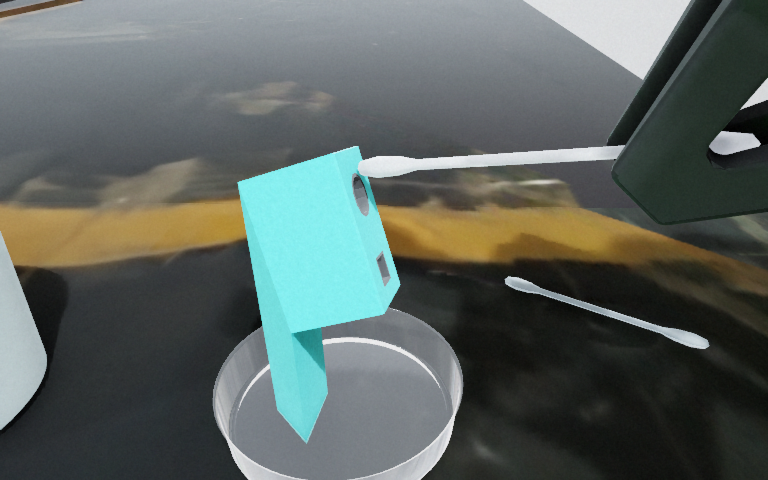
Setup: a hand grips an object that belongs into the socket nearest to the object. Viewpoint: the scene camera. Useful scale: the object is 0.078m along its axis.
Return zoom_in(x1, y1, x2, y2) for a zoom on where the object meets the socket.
zoom_in(310, 90, 460, 240)
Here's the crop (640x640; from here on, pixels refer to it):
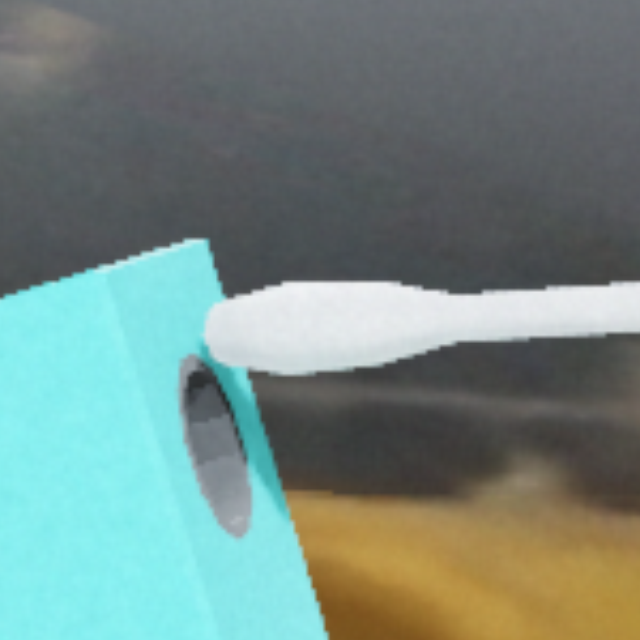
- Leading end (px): x=203, y=334
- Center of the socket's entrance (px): x=216, y=446
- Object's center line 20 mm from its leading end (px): x=534, y=313
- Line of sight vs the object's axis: 58°
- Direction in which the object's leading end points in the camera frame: [-0.87, -0.01, 0.48]
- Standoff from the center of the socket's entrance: 0.5 mm
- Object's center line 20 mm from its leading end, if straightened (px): x=548, y=233
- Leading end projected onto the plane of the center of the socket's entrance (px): x=196, y=336
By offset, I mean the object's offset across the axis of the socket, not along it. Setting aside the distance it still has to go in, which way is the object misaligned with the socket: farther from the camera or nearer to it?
Farther
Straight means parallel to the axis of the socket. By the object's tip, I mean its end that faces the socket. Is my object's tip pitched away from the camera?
Yes.
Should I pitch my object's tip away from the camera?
No.
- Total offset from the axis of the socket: 6.5 mm
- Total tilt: 19°
